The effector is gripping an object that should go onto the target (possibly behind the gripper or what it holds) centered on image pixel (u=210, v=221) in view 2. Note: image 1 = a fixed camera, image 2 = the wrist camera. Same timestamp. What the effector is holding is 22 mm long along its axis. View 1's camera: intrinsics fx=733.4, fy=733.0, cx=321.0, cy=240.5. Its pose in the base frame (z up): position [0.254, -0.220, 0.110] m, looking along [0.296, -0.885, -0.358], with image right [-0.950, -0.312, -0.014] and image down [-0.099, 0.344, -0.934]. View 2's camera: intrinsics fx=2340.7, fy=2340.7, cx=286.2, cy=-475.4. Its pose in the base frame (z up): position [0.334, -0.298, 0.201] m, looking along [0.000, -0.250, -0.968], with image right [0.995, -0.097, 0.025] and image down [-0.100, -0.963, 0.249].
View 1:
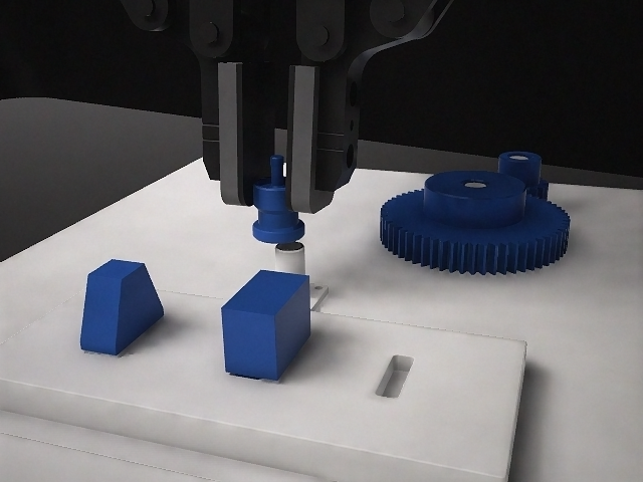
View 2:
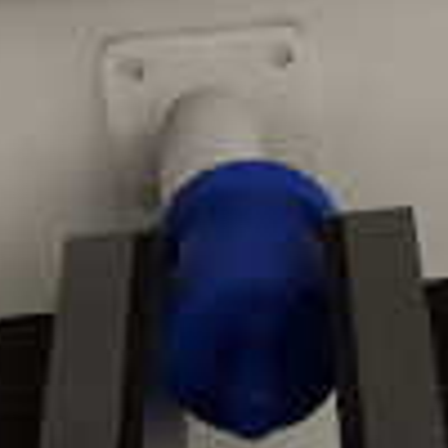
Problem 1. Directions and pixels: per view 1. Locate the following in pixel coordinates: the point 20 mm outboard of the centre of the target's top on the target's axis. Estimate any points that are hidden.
(287, 176)

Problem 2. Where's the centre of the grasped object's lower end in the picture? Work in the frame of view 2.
(251, 239)

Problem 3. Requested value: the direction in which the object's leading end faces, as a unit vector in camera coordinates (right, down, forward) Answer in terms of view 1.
[0.00, 0.94, 0.35]

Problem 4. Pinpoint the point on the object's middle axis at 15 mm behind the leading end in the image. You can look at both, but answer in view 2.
(251, 355)

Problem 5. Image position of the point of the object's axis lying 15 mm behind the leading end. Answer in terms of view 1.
(277, 183)

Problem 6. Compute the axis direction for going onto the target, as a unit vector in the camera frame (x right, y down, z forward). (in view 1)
[0.01, 0.93, 0.36]

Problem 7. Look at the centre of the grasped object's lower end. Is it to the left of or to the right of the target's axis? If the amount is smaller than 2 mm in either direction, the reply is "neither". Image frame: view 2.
Right

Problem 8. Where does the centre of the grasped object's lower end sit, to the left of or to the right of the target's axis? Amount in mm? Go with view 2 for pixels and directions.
Right, 3 mm

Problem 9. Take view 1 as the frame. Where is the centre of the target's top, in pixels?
(289, 246)

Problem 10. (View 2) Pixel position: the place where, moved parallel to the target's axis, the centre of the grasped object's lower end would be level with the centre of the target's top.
(250, 219)

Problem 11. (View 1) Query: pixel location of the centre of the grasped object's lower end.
(278, 235)

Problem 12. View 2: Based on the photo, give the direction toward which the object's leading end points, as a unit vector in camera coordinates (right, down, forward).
[-0.02, -0.26, 0.97]

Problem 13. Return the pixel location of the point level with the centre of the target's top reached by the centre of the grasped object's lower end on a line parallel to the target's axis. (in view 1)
(279, 244)

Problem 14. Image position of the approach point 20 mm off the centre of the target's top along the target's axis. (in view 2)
(208, 373)
